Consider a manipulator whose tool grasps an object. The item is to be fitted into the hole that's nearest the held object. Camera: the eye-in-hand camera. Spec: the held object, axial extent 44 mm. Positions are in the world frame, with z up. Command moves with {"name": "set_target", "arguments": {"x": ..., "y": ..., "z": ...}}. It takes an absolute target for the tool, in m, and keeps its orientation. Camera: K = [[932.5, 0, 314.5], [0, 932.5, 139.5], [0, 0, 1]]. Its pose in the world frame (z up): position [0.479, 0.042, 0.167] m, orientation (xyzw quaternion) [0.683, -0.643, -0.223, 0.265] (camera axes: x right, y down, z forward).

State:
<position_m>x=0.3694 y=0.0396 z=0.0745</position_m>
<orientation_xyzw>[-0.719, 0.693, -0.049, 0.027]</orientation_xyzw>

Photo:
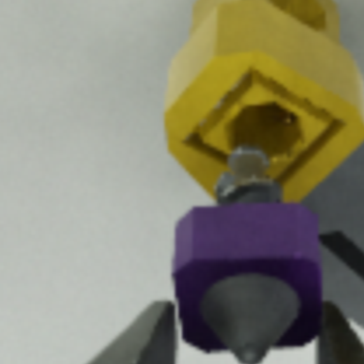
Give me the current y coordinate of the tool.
0.0396
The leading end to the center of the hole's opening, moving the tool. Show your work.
Now at x=0.3694 y=0.0396 z=0.0745
Move by x=0.0031 y=-0.0027 z=-0.0015
x: 0.3694 + 0.0031 = 0.3725
y: 0.0396 - 0.0027 = 0.0369
z: 0.0745 - 0.0015 = 0.0730
Final answer: {"name": "set_target", "arguments": {"x": 0.3725, "y": 0.0369, "z": 0.0730}}
